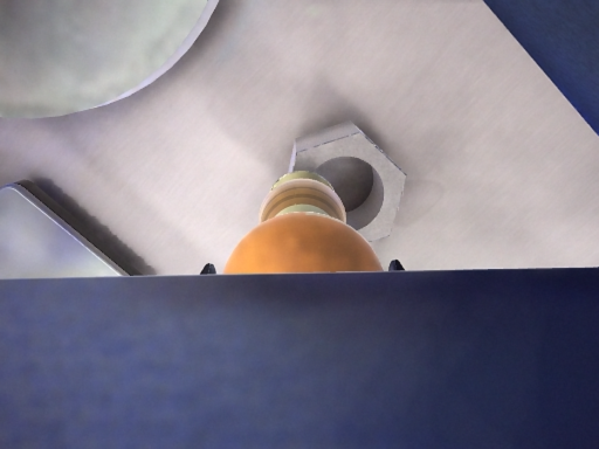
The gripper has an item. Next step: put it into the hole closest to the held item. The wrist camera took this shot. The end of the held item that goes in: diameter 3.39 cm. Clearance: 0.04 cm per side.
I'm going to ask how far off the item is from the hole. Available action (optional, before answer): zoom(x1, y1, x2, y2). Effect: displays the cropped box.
zoom(180, 110, 440, 370)
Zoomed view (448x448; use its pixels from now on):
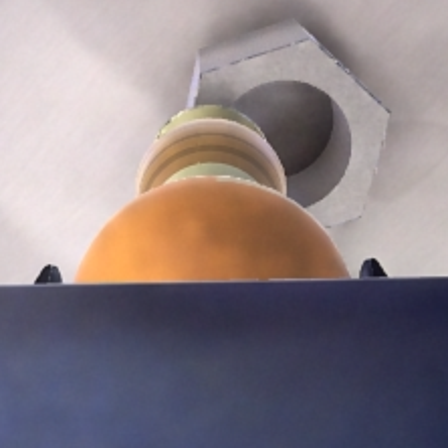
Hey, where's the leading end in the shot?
(210, 164)
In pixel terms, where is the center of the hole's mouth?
(283, 147)
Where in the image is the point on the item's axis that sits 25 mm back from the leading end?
(210, 197)
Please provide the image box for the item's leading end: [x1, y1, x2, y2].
[149, 105, 270, 220]
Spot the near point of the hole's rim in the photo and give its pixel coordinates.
(269, 81)
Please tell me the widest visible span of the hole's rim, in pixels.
138 px
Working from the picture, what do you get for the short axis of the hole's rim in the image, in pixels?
130 px
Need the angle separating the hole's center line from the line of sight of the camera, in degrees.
16°
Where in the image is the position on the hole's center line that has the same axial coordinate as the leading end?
(286, 154)
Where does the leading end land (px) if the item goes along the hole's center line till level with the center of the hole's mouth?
(209, 157)
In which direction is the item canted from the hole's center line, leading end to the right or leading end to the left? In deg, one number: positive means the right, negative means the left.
1
